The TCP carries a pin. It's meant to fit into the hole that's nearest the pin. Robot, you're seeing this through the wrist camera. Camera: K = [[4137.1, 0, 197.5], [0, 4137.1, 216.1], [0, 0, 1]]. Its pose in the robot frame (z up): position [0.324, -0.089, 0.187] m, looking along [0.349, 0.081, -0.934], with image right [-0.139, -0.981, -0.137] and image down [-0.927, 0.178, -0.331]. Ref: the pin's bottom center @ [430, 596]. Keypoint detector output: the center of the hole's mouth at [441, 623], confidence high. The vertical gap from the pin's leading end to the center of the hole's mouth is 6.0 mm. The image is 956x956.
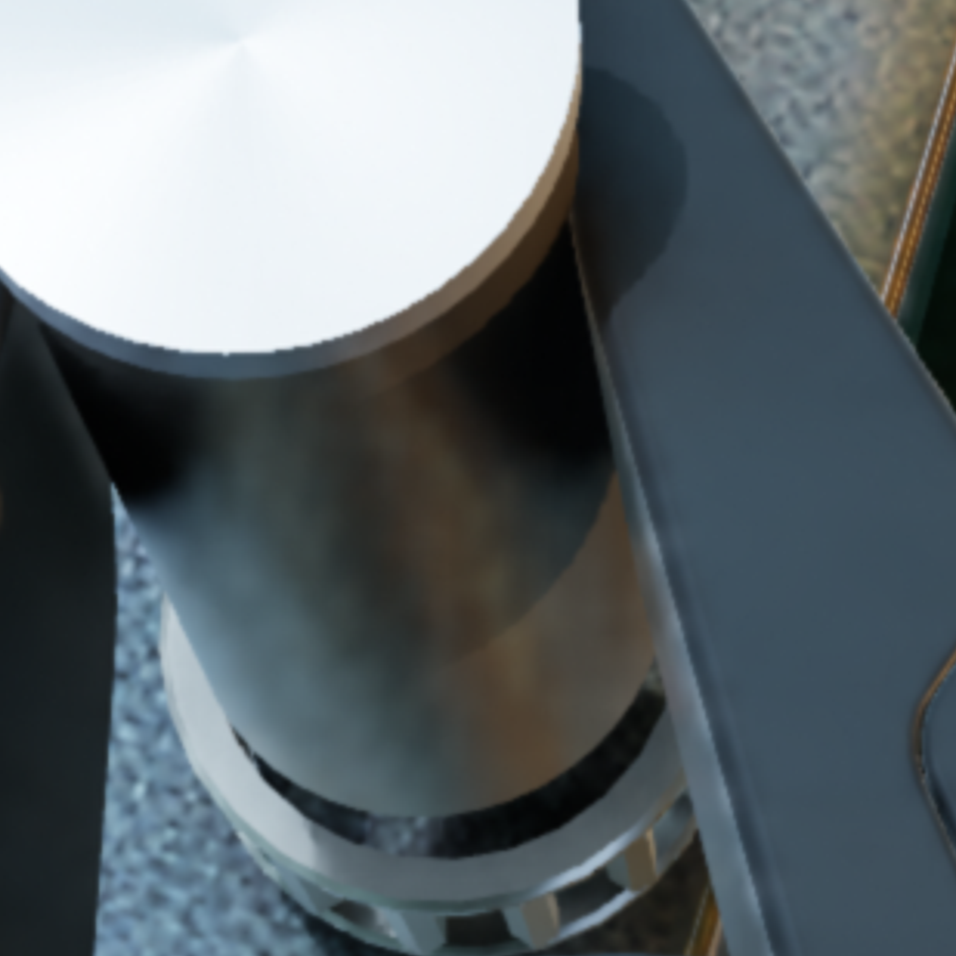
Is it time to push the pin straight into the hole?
No. Swing the pin's rear end 2.6 deg to the right and 8.7 deg toward the bottom of the picture, pivoting on its bottom. Then push it straight in.
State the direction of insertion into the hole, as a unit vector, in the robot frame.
[0.00, 0.00, -1.00]
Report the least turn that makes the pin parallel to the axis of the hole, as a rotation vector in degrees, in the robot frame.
[1, -9, 0]
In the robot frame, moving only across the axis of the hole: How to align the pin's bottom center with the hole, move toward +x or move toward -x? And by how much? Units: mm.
0.3 mm +x
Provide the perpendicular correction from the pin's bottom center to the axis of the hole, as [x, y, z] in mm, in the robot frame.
[0.3, 0.0, 0.0]
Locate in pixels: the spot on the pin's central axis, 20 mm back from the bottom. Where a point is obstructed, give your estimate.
[360, 390]
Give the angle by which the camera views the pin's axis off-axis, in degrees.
24.0
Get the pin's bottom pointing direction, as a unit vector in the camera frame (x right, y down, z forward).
[0.18, 0.47, 0.87]
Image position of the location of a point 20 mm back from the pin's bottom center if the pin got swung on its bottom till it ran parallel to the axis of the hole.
[385, 465]
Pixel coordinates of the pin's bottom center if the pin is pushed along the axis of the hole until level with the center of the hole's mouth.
[441, 630]
